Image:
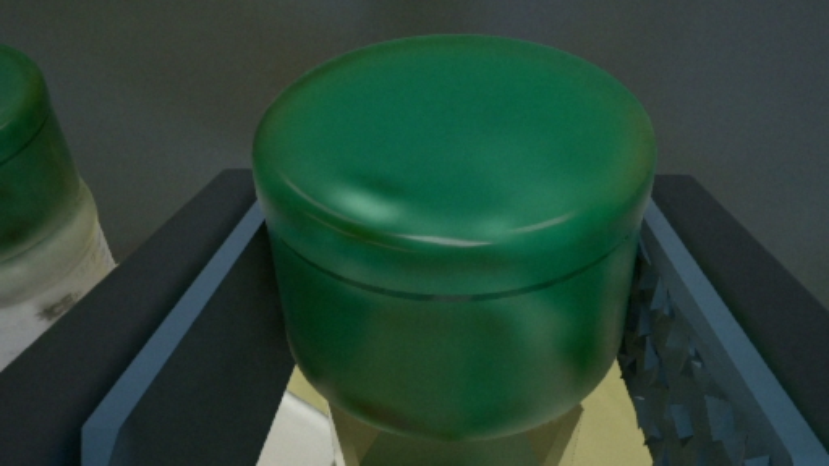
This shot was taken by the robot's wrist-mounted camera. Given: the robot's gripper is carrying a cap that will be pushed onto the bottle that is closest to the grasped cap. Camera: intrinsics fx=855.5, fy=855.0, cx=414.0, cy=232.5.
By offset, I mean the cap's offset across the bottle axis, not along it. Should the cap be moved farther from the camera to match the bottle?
No
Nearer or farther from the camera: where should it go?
nearer
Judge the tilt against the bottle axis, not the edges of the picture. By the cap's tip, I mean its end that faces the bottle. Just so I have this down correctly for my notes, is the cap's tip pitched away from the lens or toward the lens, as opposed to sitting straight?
Toward
